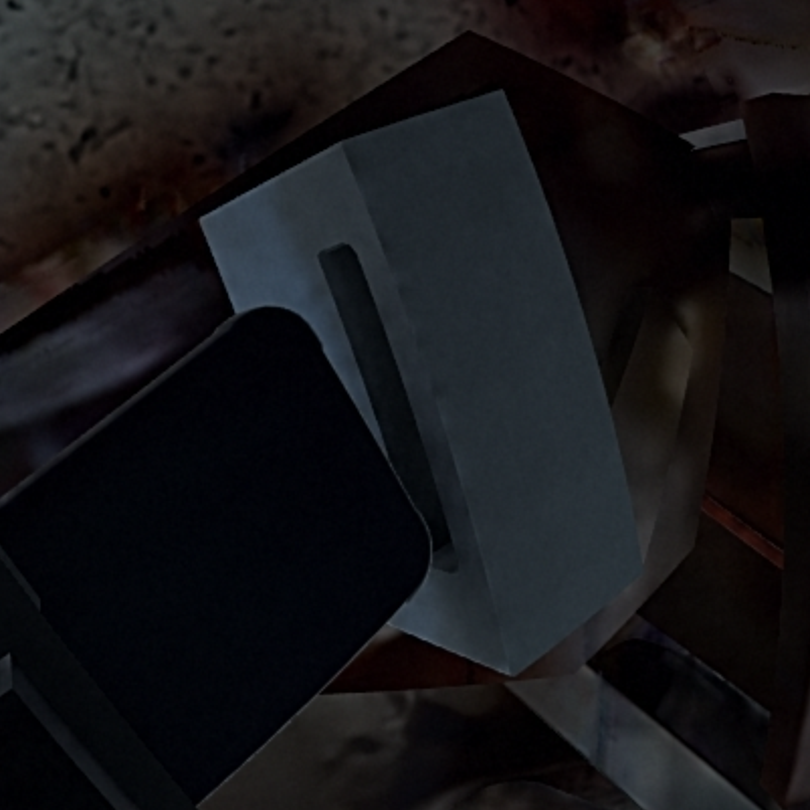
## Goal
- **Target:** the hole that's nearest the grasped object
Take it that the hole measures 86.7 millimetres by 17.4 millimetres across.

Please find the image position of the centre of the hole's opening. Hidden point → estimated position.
(393, 414)

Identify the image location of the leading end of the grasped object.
(363, 430)

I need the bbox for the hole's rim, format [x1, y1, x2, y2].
[315, 239, 462, 576]

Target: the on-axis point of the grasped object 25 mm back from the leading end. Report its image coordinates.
(293, 496)

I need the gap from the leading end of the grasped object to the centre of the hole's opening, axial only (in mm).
9.5

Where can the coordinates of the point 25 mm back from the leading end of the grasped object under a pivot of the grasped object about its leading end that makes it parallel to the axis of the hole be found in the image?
(277, 474)

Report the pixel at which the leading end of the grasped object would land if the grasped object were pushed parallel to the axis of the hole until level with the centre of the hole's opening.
(393, 414)

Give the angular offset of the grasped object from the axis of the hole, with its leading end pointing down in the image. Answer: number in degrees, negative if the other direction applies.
-13.9

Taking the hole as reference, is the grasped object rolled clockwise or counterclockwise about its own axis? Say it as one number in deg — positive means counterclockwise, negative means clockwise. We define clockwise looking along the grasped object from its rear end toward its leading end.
+0.3

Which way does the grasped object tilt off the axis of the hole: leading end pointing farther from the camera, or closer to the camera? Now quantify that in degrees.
3.1 degrees farther

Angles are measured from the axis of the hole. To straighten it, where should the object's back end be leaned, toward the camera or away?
It should be leaned away from the camera.
